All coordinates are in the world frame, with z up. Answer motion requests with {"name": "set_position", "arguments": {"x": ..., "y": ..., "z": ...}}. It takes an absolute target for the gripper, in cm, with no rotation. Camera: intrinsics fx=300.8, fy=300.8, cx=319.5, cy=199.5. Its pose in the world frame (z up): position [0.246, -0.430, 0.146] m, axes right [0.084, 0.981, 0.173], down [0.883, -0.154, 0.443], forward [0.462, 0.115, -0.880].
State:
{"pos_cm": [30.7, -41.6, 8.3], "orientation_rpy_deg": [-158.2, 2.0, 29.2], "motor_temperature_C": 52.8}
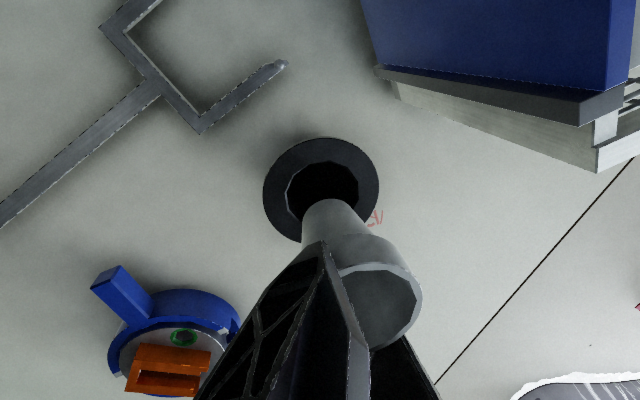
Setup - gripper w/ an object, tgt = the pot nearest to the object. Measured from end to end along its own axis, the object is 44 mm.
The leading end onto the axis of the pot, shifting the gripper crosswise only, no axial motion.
{"name": "set_position", "arguments": {"x": 30.4, "y": -41.5, "z": 8.3}}
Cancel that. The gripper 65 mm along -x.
{"name": "set_position", "arguments": {"x": 24.2, "y": -41.6, "z": 8.3}}
